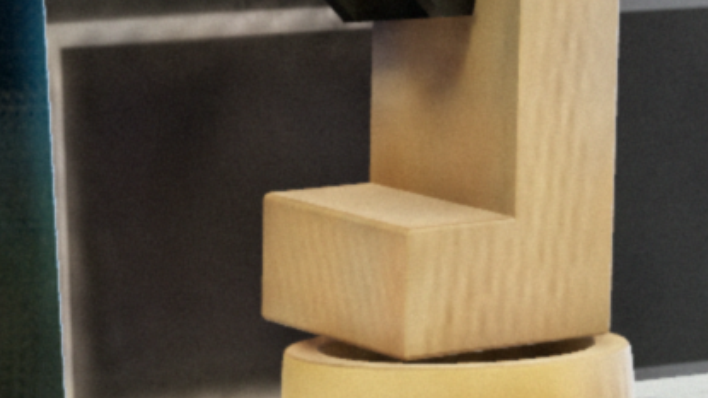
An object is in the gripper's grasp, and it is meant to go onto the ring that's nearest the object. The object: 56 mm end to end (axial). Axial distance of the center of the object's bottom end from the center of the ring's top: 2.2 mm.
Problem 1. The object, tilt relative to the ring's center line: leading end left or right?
Left

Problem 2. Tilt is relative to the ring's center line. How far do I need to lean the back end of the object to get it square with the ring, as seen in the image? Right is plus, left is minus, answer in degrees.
-3°

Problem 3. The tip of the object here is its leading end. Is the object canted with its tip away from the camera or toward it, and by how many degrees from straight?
Tip away from the camera, 4°

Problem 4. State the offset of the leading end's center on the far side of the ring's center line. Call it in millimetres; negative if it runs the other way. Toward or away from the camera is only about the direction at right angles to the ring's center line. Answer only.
2.5

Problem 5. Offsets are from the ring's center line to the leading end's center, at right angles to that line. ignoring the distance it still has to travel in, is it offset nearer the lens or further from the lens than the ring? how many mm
further from the lens, 2.5 mm
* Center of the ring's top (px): (456, 348)
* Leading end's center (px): (434, 327)
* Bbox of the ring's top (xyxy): [282, 326, 631, 372]
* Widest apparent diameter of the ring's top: 350 px
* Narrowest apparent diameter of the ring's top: 45 px
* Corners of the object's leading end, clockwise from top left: (259, 319), (463, 295), (611, 335), (403, 362)
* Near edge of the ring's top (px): (457, 372)
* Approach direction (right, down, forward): [0.03, 1.00, 0.10]
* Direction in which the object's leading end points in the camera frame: [-0.02, 0.99, 0.17]
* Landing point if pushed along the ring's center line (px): (435, 345)
